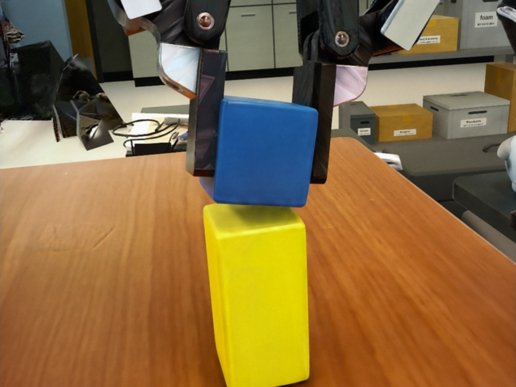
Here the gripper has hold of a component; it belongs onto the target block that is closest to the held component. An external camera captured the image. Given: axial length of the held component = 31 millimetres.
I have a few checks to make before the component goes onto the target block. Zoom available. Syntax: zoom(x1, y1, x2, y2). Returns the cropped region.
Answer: zoom(170, 70, 390, 290)
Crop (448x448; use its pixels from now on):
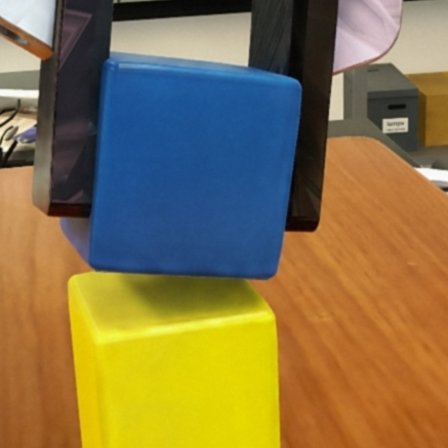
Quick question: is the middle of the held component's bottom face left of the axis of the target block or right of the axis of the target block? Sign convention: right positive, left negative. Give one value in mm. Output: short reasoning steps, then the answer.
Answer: Leading end at (163, 255), target block at (166, 290)
Gap along the axis ≈ 6.2 mm
Pushed straight on, it lands at (165, 291)
Its miss has a component of 0.7 px left
Scale that way ≈ 6.15 px/mm
Offset = 0.7 / 6.15 = 0.1 mm
Final answer: -0.1
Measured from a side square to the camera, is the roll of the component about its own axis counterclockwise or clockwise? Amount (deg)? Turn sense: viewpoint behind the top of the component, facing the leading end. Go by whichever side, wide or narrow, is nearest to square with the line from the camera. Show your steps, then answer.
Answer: Across its leading end, its midline runs from (71, 250) to (251, 260)
Square to the camera, that would run from (70, 245) to (256, 265)
So it's rolled about 15° counterclockwise
Final answer: Counterclockwise, 15 deg
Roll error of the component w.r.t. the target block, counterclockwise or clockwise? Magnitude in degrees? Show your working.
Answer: Across its leading end, its midline runs from (71, 250) to (251, 260)
Matched to the target block, that would run from (70, 250) to (252, 260)
So it's rolled about 1° counterclockwise
Final answer: Counterclockwise, 1 deg
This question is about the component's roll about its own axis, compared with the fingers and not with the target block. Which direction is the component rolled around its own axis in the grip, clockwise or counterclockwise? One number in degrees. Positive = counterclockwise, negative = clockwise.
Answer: 2
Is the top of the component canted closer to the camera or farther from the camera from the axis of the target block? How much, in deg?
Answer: Farther, 8 deg
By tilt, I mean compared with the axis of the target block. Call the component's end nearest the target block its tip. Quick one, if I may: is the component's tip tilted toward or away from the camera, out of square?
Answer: Toward
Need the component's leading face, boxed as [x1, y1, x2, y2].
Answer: [56, 230, 282, 283]
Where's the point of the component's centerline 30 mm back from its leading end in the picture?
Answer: (184, 67)
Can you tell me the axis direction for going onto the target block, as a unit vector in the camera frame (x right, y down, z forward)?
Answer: [0.05, 0.94, 0.34]
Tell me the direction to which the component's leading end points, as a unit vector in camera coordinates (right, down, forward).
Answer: [-0.11, 0.97, 0.20]
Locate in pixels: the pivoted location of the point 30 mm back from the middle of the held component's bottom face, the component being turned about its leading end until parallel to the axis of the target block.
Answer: (151, 70)
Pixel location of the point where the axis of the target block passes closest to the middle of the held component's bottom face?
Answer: (163, 254)
